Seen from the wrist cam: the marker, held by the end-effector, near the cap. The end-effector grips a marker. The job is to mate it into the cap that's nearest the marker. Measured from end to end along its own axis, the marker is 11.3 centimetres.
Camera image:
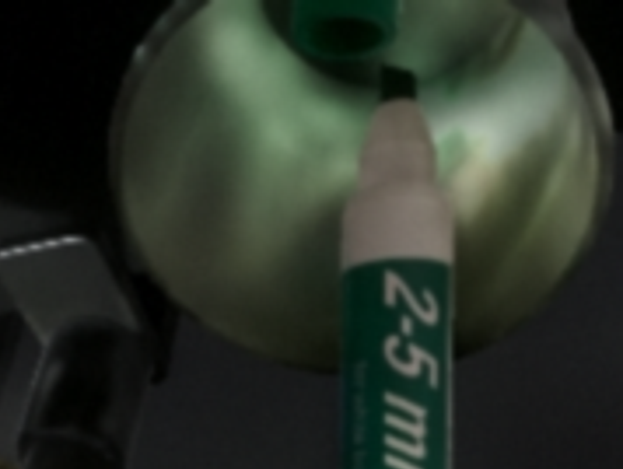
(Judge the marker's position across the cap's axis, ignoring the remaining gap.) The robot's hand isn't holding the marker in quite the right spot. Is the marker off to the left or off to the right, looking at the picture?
It's off to the right.

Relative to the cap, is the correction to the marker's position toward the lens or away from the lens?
Away from the lens

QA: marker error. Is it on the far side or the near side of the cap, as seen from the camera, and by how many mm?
Near side, 3.4 mm

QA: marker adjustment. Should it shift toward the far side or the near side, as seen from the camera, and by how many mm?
Far side, 3.4 mm

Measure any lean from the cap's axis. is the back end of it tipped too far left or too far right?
right
